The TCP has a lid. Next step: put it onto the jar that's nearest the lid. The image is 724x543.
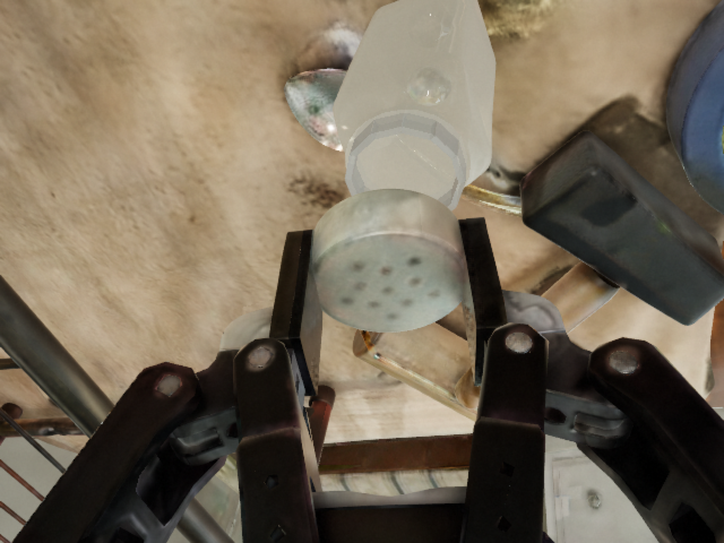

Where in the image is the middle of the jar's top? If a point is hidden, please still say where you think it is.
(403, 181)

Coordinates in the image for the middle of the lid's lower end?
(386, 243)

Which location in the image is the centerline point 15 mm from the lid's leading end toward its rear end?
(388, 285)

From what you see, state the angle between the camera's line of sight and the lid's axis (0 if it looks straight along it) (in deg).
45°

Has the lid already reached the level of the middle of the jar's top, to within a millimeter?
No

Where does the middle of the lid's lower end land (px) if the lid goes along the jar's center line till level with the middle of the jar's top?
(397, 192)

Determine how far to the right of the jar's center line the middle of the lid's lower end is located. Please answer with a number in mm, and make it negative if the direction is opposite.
-1

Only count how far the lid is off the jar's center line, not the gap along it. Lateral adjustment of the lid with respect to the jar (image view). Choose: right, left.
Right

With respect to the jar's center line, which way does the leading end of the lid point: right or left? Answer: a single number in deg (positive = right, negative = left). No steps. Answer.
-10

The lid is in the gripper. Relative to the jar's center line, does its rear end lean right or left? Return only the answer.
Right

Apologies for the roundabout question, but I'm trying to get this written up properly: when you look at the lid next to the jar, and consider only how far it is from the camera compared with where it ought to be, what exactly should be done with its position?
Move it closer to the camera

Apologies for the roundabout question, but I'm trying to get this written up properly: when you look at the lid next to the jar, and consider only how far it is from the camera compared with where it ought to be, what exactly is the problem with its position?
It's too far from the camera

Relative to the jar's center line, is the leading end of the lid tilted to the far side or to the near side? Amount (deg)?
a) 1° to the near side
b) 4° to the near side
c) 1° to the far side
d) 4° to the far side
b

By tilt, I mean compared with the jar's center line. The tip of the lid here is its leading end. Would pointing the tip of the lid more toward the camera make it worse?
Yes

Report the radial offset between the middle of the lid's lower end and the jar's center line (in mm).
5 mm
